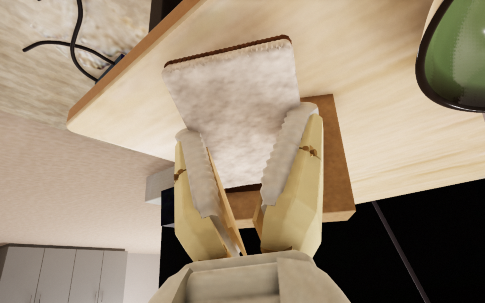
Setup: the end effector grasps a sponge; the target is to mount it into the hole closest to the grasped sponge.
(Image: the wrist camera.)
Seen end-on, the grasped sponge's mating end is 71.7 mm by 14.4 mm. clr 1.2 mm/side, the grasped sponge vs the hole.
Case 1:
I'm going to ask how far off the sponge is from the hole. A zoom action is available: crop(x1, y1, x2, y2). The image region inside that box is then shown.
crop(190, 30, 380, 220)
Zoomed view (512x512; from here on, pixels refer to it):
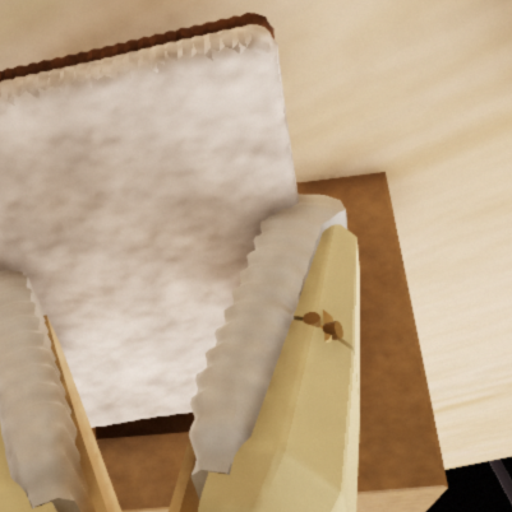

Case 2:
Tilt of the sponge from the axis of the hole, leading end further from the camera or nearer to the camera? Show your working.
If it were straight, the sponge would be seen about 19° from end-on
It's seen about 41° from end-on
Its back end leans 41 - 19 = 22° further from the camera, so its leading end points nearer to the camera
Final answer: nearer

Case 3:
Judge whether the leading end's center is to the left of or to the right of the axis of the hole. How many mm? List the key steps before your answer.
Leading end at (195, 398), hole at (198, 402)
Gap along the axis ≈ 4.3 mm
Pushed straight in, it lands at (196, 402)
Its miss has a component of 1.1 px to the left
Scale that way ≈ 3.46 px/mm
Offset = 1.1 / 3.46 = 0.3 mm
Final answer: 0.3 mm left

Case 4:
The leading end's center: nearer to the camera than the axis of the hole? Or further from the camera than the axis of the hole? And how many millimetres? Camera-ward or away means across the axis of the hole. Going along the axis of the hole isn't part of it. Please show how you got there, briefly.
Leading end at (195, 398), hole at (198, 402)
Gap along the axis ≈ 4.3 mm
Pushed straight in, it lands at (196, 402)
Its miss has a component of 0.5 px further from the camera
Scale that way ≈ 3.3 px/mm
Offset = 0.5 / 3.3 = 0.2 mm
Final answer: 0.2 mm further

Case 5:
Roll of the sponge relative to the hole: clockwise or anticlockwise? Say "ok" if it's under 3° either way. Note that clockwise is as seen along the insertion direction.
ok

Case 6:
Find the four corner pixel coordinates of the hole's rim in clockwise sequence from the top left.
(72, 387), (324, 362), (332, 419), (73, 442)

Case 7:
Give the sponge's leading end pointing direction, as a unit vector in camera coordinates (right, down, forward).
[0.24, 0.68, 0.69]

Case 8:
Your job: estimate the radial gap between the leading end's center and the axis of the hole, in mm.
0.3
